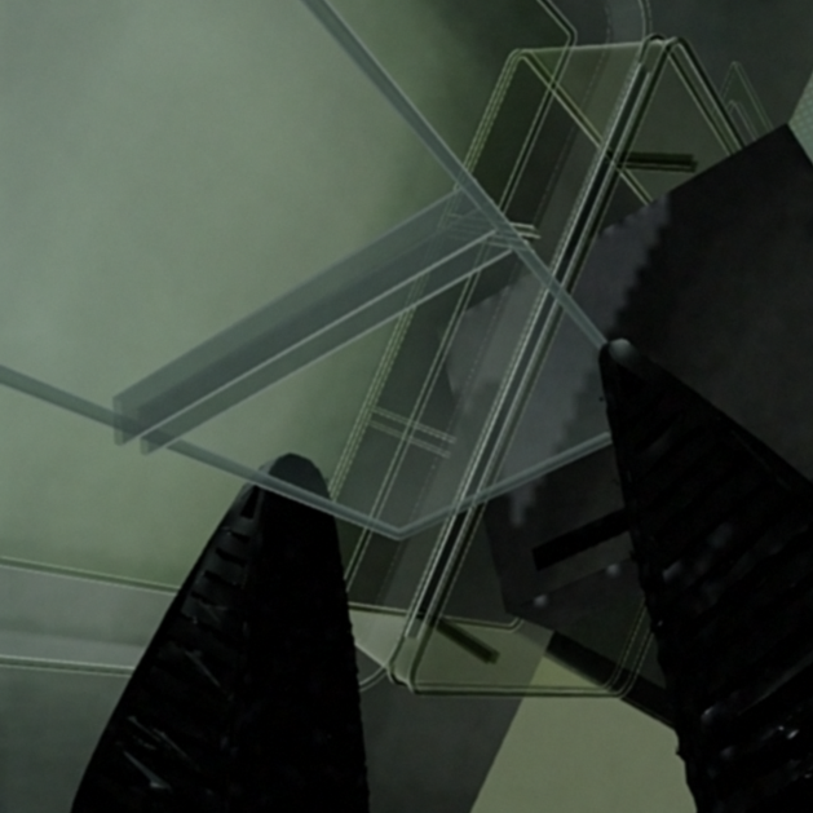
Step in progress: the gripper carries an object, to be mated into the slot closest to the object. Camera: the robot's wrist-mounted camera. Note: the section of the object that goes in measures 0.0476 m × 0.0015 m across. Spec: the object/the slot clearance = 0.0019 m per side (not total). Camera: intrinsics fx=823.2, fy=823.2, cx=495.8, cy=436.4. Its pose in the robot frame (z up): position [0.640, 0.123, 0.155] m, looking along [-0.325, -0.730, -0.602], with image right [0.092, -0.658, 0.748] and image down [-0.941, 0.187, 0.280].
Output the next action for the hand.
Tilt the object's rear end 3° left and 3° up in the image, pivoting on its leading end. Shift the object 9.5 mm up in the image. Then guide it straight in.
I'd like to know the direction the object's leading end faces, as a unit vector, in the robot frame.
[-0.53, -0.85, -0.07]
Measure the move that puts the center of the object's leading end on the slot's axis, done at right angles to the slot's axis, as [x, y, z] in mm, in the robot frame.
[7.0, -4.5, -4.7]
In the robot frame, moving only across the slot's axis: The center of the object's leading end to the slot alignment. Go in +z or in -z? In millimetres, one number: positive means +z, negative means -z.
-4.7
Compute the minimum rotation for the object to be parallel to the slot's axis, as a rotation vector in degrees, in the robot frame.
[-3, 2, -1]
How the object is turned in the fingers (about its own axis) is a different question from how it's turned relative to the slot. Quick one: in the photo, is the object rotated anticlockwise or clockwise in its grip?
It's rotated anticlockwise in its grip.
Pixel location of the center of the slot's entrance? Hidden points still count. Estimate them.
(639, 513)
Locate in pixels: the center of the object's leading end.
(523, 478)
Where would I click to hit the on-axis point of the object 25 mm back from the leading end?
(442, 425)
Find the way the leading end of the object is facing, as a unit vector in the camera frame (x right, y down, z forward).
[0.45, 0.32, 0.83]
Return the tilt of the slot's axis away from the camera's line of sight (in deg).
27
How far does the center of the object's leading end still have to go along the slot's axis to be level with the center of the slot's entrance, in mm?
50.7 mm
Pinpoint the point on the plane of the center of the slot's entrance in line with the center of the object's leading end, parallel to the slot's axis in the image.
(641, 557)
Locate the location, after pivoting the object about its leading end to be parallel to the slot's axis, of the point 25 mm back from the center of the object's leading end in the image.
(434, 418)
